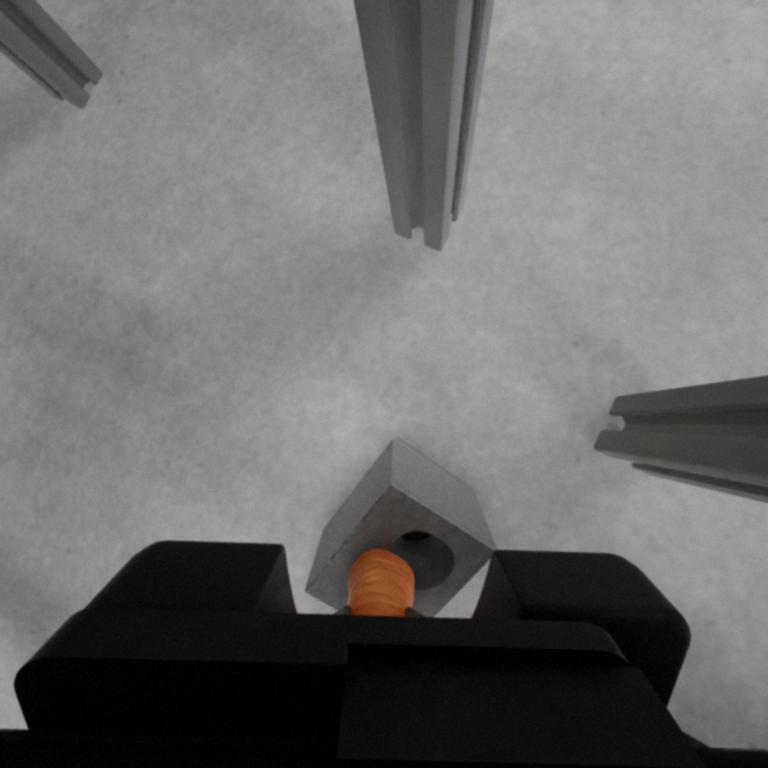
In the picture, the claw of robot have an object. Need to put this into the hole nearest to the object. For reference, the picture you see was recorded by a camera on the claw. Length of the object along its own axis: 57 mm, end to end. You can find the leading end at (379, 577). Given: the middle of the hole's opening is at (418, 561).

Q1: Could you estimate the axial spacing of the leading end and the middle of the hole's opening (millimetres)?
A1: 1
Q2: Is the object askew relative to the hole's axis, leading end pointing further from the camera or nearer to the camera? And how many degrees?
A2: 5 degrees further
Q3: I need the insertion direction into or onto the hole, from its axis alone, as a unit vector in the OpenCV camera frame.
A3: [0.03, -0.27, 0.96]
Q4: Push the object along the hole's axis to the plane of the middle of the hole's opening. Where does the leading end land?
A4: (379, 575)
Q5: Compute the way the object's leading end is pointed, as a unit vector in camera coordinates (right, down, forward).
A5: [0.02, -0.18, 0.98]
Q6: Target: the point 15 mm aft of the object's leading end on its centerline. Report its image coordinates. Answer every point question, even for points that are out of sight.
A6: (378, 602)
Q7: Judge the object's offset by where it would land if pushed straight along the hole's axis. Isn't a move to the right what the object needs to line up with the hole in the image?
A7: Yes
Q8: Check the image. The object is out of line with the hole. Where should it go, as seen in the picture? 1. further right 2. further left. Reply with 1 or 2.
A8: 1
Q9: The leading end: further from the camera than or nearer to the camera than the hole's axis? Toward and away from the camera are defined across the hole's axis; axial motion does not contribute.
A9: further
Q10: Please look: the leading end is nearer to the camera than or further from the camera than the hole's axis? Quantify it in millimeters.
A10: 8 mm further
